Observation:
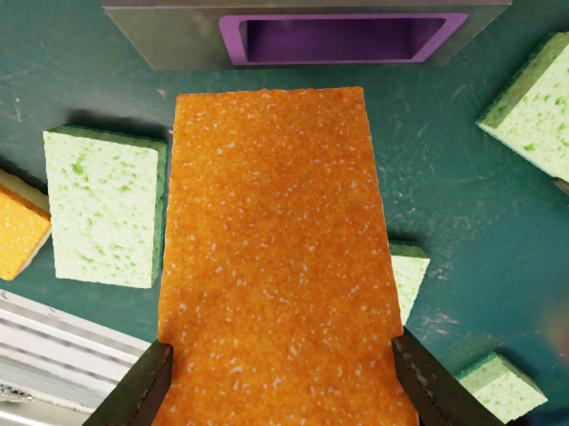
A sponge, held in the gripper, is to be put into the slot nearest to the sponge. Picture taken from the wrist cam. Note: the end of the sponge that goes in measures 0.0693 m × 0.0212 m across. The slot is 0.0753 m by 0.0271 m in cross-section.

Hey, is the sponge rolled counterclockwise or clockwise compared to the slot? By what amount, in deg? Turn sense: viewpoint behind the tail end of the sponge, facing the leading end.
1° counterclockwise
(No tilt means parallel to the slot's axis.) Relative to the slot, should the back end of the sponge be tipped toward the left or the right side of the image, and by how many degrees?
Toward the left side, 2 degrees
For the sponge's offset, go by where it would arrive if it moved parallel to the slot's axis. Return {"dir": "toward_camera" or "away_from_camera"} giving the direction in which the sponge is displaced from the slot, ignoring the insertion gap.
{"dir": "away_from_camera"}
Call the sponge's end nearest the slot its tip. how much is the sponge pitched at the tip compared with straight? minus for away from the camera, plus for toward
-8°
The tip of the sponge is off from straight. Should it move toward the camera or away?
toward
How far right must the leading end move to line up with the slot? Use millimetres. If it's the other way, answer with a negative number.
27.2
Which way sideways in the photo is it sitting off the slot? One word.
left
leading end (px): (270, 101)
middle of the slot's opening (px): (336, 42)
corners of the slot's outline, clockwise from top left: (237, 20), (449, 17), (412, 59), (245, 62)
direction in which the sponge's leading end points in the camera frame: [-0.05, -0.94, 0.33]
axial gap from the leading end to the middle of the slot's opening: 22.4 mm
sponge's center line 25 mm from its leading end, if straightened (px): (272, 163)
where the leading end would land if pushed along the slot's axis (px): (269, 51)
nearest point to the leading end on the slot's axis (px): (340, 94)
